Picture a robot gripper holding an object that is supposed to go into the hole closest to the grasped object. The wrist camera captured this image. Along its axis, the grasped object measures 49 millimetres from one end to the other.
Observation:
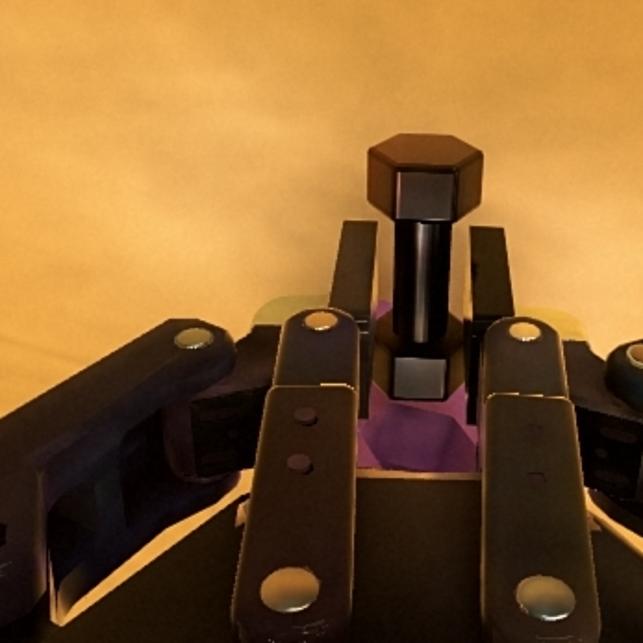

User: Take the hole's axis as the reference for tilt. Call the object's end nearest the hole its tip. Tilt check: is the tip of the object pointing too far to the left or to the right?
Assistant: right
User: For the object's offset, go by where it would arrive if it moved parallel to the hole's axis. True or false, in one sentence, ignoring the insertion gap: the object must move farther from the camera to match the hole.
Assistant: False, it must not move farther from the camera.
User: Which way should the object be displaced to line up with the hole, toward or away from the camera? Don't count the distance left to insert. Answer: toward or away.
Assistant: toward
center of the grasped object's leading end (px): (418, 379)
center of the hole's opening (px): (422, 445)
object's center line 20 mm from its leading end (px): (421, 291)
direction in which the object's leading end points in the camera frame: [-0.03, 0.92, 0.40]
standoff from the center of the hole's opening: 14 mm
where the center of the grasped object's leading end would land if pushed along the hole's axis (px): (399, 433)
